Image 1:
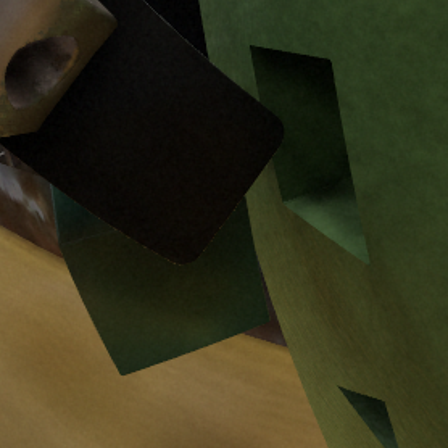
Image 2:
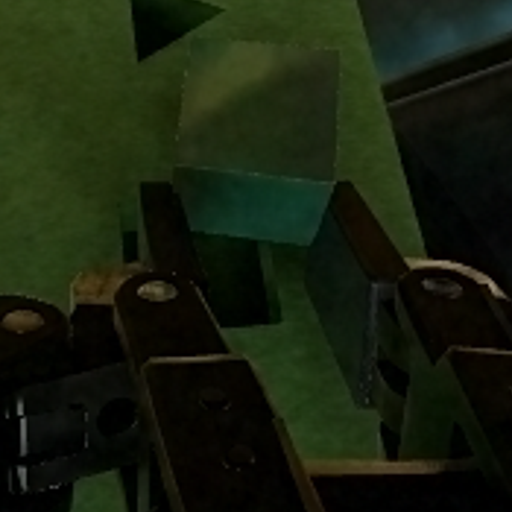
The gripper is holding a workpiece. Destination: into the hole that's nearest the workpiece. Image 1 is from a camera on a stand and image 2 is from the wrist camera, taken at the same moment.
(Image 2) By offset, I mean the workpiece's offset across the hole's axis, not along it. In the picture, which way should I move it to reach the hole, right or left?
left

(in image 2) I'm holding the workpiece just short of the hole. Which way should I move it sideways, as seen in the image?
Left.

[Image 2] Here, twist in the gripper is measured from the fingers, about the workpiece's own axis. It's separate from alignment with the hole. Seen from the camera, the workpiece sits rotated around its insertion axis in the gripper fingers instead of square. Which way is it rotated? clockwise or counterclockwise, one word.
clockwise

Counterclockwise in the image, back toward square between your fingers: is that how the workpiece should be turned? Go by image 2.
Yes

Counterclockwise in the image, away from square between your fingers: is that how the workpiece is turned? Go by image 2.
No

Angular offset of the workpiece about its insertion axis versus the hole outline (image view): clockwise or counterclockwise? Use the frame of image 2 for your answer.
clockwise

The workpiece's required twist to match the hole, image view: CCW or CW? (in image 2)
CCW

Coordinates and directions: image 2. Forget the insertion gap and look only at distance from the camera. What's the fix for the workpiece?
Move it toward the camera.
